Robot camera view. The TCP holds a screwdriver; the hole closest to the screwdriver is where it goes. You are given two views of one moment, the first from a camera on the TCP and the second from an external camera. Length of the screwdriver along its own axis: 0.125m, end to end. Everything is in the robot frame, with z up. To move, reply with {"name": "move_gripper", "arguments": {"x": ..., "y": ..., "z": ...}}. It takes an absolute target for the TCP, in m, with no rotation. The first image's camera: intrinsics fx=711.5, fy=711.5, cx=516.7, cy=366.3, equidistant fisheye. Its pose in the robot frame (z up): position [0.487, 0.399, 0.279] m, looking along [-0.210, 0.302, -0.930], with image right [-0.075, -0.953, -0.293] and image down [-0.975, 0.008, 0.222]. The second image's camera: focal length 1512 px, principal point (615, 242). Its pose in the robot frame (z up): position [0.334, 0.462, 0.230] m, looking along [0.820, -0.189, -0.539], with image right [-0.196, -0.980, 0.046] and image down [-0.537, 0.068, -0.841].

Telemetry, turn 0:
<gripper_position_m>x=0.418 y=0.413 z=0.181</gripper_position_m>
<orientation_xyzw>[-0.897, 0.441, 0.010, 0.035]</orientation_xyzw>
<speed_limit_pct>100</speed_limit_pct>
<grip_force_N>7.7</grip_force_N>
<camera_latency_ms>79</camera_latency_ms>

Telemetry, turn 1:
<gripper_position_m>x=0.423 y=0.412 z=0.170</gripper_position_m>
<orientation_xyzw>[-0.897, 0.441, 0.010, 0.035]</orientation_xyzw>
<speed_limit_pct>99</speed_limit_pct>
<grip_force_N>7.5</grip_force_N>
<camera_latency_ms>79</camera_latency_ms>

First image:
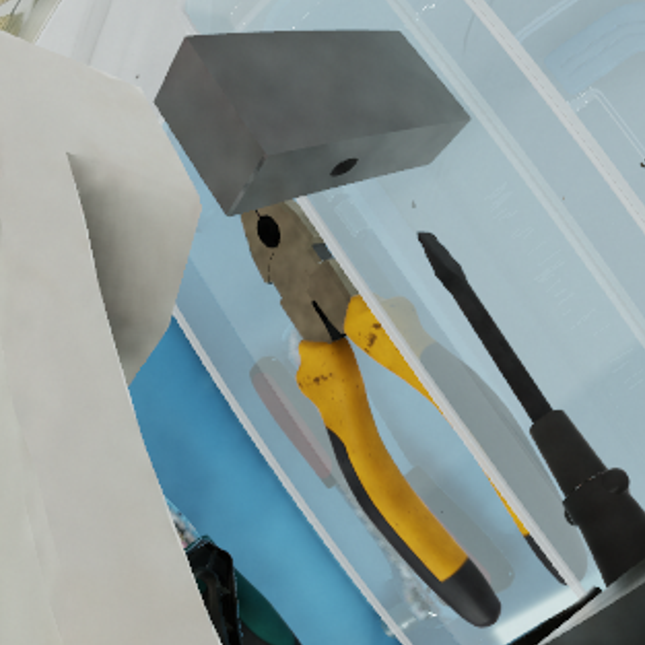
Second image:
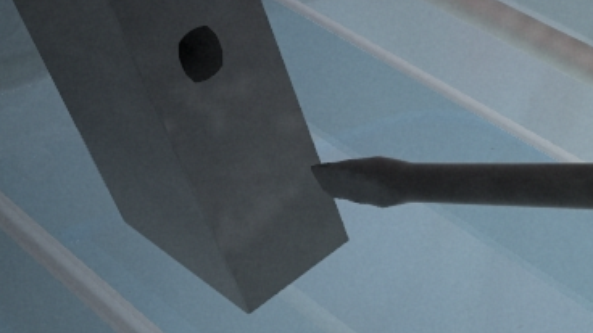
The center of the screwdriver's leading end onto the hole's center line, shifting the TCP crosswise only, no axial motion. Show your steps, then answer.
Now at x=0.423 y=0.412 z=0.170
Move by x=-0.001 y=0.001 z=0.009
x: 0.423 - 0.001 = 0.422
y: 0.412 + 0.001 = 0.413
z: 0.170 + 0.009 = 0.179
So: {"name": "move_gripper", "arguments": {"x": 0.422, "y": 0.413, "z": 0.179}}
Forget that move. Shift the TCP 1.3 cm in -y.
{"name": "move_gripper", "arguments": {"x": 0.423, "y": 0.399, "z": 0.170}}
